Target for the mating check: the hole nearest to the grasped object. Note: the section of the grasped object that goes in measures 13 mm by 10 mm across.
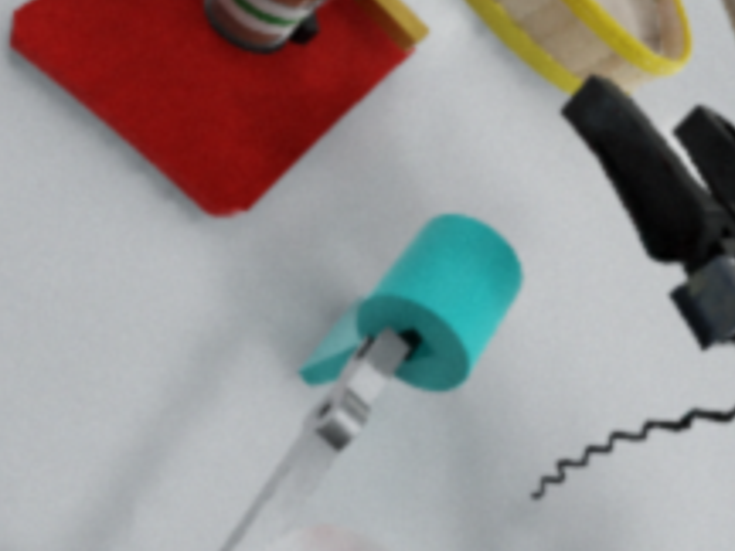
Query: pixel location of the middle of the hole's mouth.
(410, 345)

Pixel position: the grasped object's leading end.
(388, 341)

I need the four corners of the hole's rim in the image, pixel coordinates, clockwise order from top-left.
(385, 337), (414, 327), (436, 354), (407, 362)

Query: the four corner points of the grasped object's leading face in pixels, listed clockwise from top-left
(366, 334), (388, 325), (411, 348), (388, 355)

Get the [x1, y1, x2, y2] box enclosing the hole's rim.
[385, 327, 436, 362]

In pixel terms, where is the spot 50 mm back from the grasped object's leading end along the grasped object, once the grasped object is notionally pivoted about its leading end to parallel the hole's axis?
(305, 455)

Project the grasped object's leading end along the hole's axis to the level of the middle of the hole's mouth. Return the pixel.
(391, 336)

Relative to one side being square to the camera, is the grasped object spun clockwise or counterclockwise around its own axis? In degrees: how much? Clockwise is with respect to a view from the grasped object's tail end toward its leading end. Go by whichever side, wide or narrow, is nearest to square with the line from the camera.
Unclear from this view: somewhere between 38 deg clockwise and 5 deg clockwise. I'd look again from closer, or from another side.

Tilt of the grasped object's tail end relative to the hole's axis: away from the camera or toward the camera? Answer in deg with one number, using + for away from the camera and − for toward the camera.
6

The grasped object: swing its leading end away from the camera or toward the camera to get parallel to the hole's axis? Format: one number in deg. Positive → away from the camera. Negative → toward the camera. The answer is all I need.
6

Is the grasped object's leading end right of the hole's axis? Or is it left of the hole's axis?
Left

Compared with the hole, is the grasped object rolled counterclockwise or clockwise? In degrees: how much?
Unclear from this view: somewhere between 22 deg clockwise and 11 deg counterclockwise. I'd look again from closer, or from another side.
